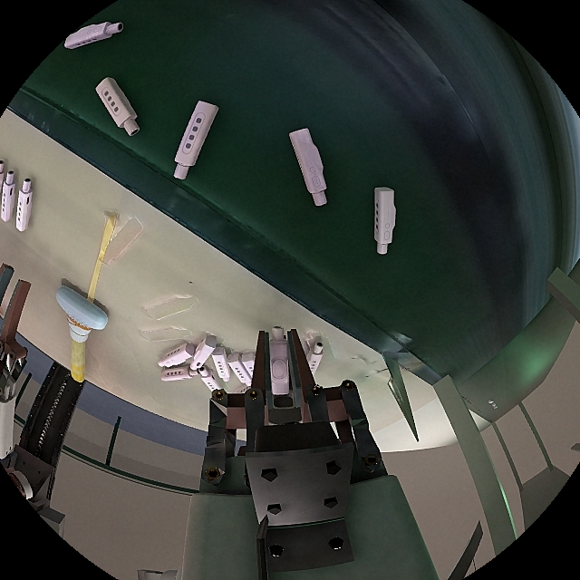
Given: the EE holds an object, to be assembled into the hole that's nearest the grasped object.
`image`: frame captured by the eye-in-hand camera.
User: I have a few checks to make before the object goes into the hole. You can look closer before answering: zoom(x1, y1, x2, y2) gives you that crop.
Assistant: zoom(220, 320, 320, 420)
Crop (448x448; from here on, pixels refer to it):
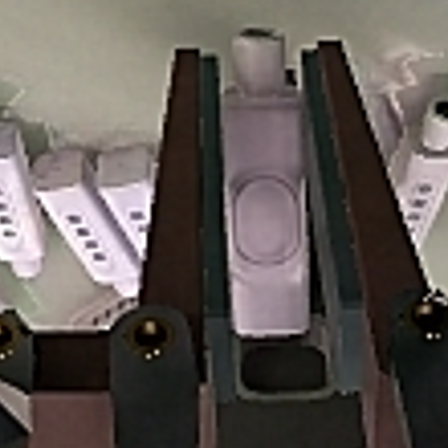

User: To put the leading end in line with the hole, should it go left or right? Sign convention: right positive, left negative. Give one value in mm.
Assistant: +2

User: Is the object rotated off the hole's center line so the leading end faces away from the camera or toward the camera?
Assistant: toward

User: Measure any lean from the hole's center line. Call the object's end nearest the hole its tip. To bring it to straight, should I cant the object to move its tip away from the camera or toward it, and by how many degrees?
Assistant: Tip away from the camera, 29°

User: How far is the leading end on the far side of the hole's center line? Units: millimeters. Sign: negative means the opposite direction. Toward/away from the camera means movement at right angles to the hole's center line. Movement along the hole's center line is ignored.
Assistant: +6

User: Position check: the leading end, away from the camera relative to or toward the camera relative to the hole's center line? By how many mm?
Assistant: away, 6 mm
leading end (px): [271, 320]
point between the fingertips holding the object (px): [260, 103]
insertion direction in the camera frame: [-0.02, 0.81, 0.59]
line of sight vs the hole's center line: 27°
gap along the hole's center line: 5 mm
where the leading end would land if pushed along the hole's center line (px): [272, 331]
